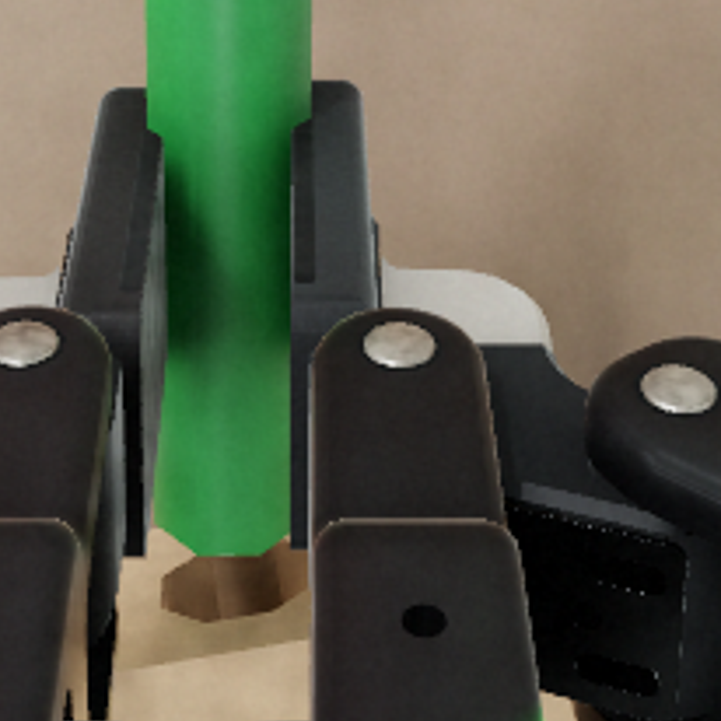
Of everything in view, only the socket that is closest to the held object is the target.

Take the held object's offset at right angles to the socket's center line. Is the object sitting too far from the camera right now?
No
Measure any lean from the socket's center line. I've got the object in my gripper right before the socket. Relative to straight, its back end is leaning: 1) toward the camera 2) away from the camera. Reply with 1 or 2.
1
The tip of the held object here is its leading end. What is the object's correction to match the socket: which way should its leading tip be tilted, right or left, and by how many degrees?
Right, 7 degrees
